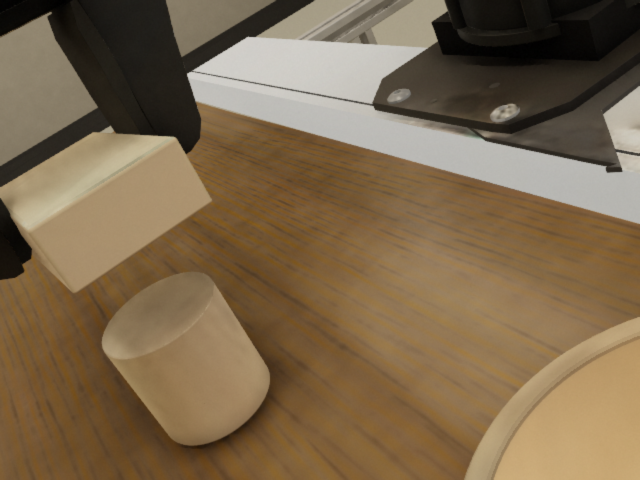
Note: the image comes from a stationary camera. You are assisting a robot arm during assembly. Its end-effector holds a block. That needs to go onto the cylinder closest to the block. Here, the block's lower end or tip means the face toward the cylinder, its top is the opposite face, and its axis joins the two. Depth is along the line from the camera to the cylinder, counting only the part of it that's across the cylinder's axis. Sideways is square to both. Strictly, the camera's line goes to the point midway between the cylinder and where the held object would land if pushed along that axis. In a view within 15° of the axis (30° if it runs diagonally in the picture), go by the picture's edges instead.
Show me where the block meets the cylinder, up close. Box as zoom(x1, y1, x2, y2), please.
zoom(0, 80, 380, 460)
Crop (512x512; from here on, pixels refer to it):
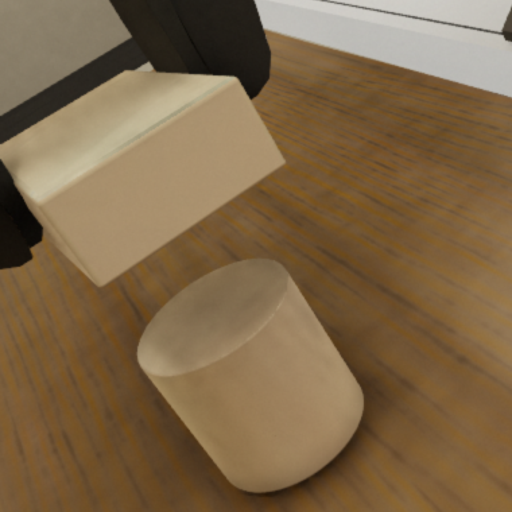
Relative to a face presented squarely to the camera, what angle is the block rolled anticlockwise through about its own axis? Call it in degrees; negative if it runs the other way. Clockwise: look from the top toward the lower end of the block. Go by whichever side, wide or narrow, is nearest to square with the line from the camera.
8
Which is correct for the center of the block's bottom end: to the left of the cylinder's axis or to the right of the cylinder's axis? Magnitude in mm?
1.3 mm right
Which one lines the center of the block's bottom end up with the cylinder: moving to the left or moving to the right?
Left
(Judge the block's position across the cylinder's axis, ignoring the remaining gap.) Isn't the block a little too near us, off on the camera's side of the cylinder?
No
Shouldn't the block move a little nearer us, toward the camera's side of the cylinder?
Yes
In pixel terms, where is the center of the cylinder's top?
(211, 312)
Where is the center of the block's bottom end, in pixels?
(141, 196)
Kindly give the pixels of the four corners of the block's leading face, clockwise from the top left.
(28, 221), (168, 132), (288, 163), (101, 291)
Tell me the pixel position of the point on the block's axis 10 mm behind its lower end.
(106, 144)
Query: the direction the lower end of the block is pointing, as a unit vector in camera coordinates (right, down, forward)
[0.43, 0.81, 0.39]
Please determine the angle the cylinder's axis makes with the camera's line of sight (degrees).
63
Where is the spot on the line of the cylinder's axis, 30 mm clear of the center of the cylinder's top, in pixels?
(114, 171)
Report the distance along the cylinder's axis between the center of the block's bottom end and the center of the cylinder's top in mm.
23.8 mm
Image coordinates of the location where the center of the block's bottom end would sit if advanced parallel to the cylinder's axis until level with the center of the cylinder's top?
(215, 305)
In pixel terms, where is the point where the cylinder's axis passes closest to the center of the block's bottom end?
(136, 203)
